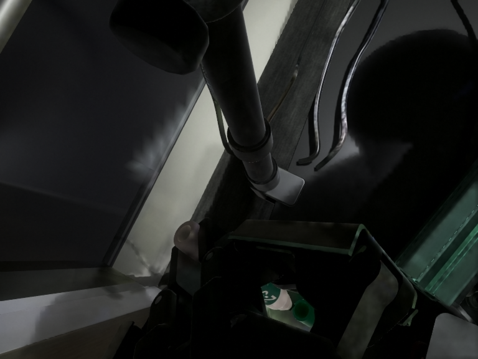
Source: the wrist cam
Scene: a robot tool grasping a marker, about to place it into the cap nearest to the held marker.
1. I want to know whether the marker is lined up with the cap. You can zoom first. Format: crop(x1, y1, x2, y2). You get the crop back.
crop(260, 259, 360, 359)
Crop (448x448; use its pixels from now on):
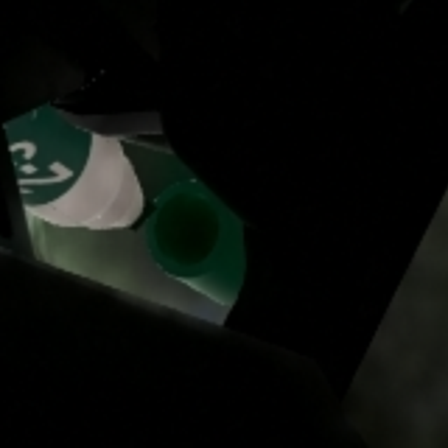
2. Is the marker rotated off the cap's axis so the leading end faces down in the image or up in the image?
Down
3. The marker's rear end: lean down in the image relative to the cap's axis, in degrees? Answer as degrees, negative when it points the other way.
-3.9
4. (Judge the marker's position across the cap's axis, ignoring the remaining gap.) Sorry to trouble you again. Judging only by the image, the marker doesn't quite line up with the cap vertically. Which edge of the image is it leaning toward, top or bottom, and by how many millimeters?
Bottom, 1 mm
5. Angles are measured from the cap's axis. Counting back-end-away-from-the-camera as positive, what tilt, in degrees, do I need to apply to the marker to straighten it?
-1.8 degrees
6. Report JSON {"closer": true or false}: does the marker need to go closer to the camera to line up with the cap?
{"closer": false}
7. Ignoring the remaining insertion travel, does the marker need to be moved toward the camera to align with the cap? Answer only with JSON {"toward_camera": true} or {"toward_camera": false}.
{"toward_camera": false}
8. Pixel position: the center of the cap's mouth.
[186, 228]
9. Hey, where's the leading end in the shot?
[146, 214]
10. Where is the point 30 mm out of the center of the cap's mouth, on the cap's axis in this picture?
[98, 181]
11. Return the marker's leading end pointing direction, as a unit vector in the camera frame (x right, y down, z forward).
[0.58, 0.56, 0.60]
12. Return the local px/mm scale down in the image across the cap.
6.0
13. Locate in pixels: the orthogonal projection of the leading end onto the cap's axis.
[102, 182]
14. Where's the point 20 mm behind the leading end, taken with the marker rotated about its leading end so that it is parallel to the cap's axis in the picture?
[80, 179]
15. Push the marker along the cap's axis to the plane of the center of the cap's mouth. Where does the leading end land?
[230, 259]
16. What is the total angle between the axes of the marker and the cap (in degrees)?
4.3
